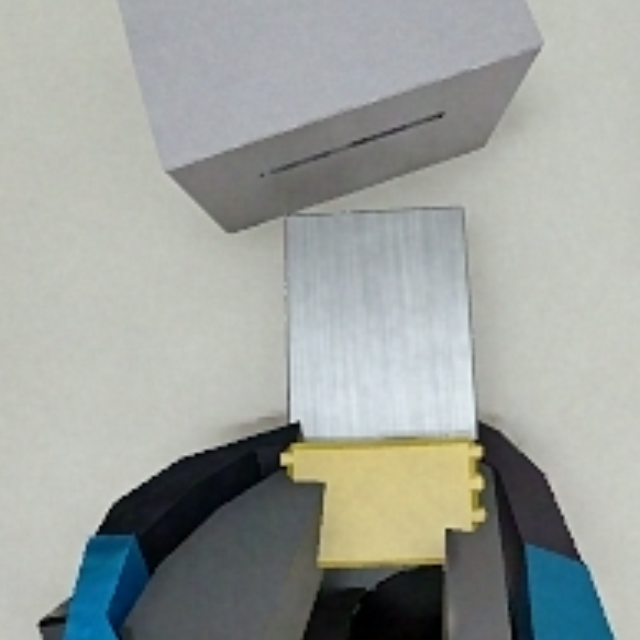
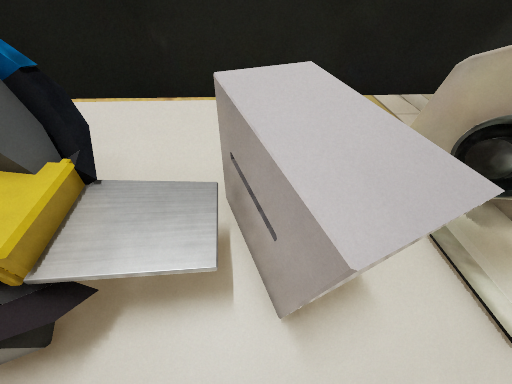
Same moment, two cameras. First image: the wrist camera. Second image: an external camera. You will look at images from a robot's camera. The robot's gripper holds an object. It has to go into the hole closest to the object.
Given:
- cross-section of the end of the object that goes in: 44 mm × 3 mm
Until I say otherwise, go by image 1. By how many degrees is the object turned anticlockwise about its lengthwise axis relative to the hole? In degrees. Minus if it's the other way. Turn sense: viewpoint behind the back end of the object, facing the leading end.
4

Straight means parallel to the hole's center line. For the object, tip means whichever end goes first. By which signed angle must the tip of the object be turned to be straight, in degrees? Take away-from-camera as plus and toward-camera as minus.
-8°

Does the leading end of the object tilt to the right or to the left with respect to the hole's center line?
right

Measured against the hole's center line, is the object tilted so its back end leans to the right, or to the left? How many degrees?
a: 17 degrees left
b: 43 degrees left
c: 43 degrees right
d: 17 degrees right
a

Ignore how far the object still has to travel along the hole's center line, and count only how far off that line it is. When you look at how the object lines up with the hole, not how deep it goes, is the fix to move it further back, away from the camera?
No

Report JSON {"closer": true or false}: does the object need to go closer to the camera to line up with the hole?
{"closer": true}
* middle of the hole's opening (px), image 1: x=353, y=144
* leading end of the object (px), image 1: x=374, y=211
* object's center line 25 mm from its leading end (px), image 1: x=378, y=311
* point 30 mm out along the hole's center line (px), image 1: x=396, y=264
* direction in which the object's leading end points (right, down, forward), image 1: [-0.04, -0.94, 0.35]
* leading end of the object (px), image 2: x=218, y=218
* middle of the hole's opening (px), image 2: x=249, y=190
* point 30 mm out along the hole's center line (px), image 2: x=172, y=214
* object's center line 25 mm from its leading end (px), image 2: x=155, y=220
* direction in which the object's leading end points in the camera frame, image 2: [0.98, 0.01, 0.20]
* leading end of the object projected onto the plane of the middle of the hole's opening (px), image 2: x=249, y=208
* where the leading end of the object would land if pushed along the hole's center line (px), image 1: x=354, y=157

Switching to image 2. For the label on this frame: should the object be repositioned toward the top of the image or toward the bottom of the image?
Top

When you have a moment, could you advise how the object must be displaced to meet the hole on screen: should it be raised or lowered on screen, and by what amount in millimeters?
Raised, 7 mm
